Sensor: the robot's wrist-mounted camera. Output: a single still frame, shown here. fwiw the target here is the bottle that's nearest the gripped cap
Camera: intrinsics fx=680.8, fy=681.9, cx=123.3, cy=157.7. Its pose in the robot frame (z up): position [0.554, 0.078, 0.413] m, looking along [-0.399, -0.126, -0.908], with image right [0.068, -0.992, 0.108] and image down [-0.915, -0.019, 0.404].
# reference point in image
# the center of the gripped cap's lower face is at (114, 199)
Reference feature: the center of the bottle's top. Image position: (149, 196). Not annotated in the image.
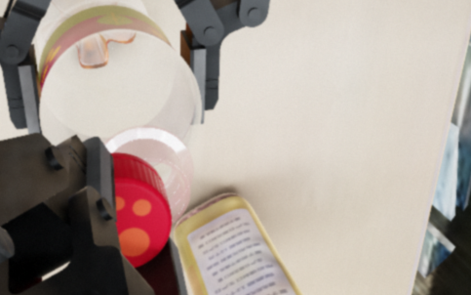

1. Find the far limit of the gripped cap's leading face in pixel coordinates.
(126, 242)

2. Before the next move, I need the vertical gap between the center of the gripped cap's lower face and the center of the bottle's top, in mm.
6 mm

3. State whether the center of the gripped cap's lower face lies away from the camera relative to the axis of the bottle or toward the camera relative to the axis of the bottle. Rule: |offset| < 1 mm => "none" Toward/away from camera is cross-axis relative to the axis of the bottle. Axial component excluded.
toward

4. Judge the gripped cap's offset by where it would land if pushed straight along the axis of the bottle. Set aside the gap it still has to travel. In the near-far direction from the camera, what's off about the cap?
It's too near the camera.

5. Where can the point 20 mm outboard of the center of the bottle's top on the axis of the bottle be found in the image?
(160, 229)

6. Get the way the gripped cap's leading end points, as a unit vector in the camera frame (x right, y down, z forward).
[-0.08, -0.41, 0.91]

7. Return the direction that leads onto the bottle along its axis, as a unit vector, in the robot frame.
[0.00, 0.00, -1.00]

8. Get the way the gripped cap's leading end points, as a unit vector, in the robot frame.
[0.01, -0.03, -1.00]

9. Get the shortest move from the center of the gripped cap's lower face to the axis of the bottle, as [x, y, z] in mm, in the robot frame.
[-2.0, -11.3, 0.0]

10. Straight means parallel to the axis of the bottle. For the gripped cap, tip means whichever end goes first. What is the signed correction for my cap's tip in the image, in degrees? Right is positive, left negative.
-2°

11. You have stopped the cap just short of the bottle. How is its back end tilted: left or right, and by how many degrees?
Left, 2°

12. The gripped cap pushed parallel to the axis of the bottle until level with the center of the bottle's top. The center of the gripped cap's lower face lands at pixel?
(112, 189)

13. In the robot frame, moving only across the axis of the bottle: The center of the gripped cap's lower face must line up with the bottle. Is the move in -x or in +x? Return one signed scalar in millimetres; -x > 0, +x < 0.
2

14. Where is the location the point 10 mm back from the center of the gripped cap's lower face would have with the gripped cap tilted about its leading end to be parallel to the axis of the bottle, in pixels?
(118, 216)
